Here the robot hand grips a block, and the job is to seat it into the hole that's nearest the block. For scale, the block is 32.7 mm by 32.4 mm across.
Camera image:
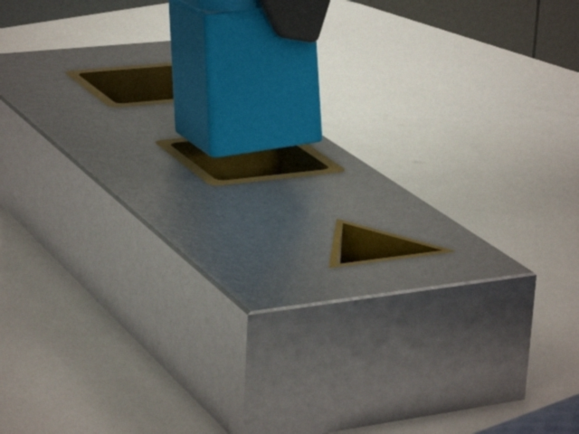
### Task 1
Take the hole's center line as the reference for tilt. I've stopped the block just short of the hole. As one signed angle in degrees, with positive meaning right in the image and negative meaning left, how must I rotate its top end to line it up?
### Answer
5°

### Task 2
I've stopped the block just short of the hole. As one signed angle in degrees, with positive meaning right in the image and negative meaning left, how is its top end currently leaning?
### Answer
-5°

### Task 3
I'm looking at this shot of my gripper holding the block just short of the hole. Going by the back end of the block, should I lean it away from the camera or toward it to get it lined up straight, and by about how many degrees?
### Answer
Toward the camera, 2°

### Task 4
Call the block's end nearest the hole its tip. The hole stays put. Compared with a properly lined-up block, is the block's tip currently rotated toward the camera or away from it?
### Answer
The tip is rotated 2° toward the camera.

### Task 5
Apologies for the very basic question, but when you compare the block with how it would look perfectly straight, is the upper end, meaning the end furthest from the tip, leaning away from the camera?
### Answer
Yes
